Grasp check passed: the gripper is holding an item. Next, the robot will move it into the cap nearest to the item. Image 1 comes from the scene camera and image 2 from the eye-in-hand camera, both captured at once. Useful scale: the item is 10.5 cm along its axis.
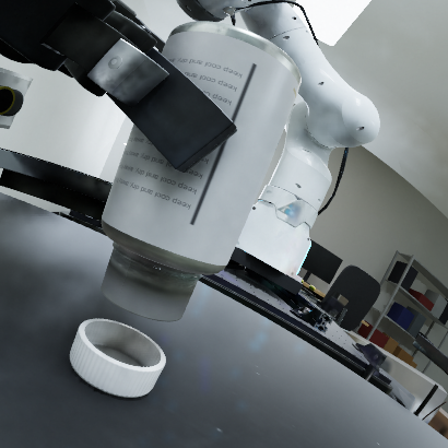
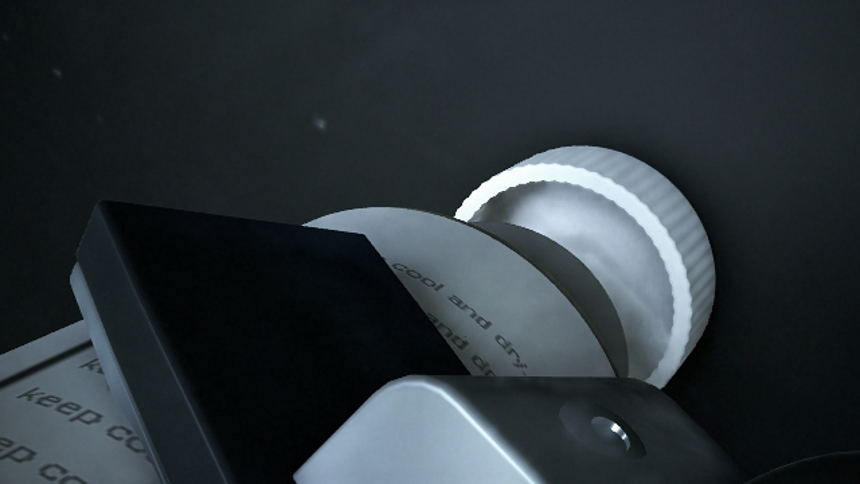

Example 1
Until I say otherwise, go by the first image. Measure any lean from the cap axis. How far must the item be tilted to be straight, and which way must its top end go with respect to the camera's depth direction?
3 degrees, top end away from the camera
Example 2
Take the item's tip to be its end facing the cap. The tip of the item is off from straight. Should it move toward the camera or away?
toward
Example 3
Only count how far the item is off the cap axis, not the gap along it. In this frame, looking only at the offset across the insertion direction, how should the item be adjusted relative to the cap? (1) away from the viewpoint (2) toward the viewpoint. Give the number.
2
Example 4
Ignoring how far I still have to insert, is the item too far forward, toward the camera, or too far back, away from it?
It's too far back.
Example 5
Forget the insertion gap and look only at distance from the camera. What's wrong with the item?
Too far from the camera.
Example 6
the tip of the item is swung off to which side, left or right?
right
